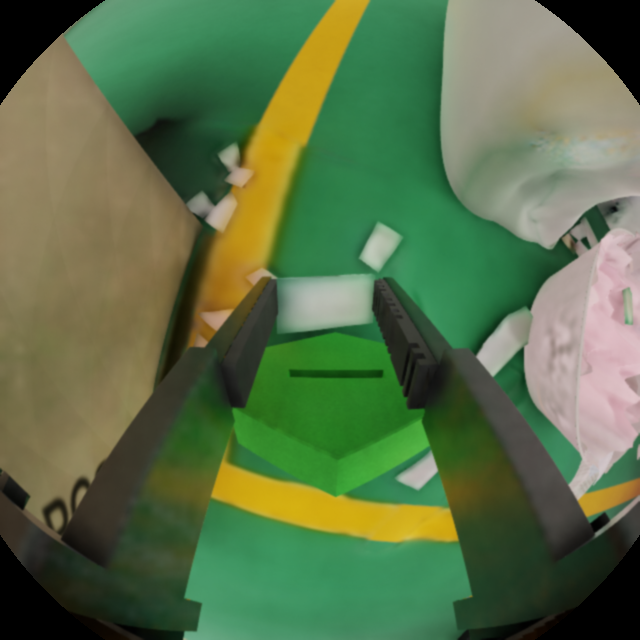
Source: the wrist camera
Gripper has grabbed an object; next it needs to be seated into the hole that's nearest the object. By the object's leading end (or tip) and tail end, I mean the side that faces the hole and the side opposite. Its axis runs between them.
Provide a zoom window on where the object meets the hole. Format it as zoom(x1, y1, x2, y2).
zoom(210, 250, 400, 440)
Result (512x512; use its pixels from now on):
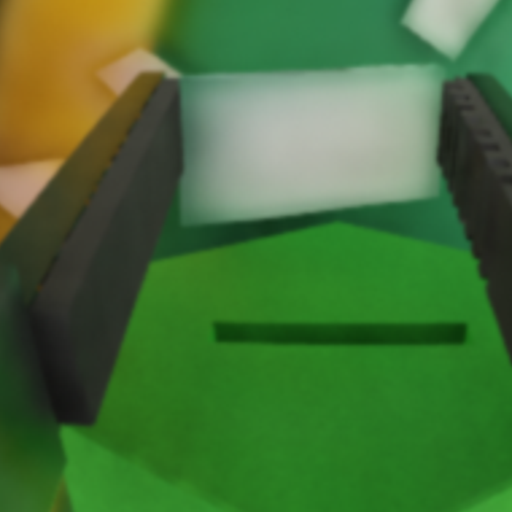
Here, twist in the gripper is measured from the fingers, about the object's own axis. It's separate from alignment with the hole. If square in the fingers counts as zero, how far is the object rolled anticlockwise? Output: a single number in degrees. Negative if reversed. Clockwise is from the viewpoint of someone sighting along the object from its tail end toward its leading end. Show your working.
Across its leading end, its midline runs from (180, 222) to (434, 200)
Square in the fingers, that would run from (182, 211) to (441, 210)
So it's rolled about 12° anticlockwise
Final answer: 12
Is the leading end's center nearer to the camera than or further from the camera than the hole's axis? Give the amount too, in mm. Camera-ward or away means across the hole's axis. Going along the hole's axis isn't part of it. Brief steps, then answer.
Leading end at (312, 211), hole at (341, 334)
Gap along the axis ≈ 20.9 mm
Pushed straight in, it lands at (312, 334)
Its miss has a component of 1.0 px nearer to the camera
Scale that way ≈ 3.36 px/mm
Offset = 1.0 / 3.36 = 0.3 mm
Final answer: nearer, 0.3 mm
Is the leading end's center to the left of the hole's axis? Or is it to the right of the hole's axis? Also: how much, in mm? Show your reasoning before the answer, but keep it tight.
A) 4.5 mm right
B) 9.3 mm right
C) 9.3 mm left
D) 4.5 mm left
Leading end at (312, 211), hole at (341, 334)
Gap along the axis ≈ 20.9 mm
Pushed straight in, it lands at (312, 334)
Its miss has a component of 28.9 px to the left
Scale that way ≈ 6.39 px/mm
Offset = 28.9 / 6.39 = 4.5 mm
Final answer: D
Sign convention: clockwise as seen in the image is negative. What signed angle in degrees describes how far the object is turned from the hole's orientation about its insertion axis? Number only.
13
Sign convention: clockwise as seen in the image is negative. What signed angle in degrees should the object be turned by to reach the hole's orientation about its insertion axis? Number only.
-13
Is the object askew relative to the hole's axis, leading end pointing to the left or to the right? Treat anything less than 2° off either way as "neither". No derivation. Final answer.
neither
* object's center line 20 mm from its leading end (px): (311, 74)
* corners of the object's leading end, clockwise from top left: (180, 218), (431, 196), (438, 204), (181, 226)
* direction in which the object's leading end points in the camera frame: [0.01, 0.93, 0.36]
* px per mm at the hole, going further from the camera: 3.4
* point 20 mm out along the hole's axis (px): (343, 216)
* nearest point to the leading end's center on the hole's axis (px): (343, 210)
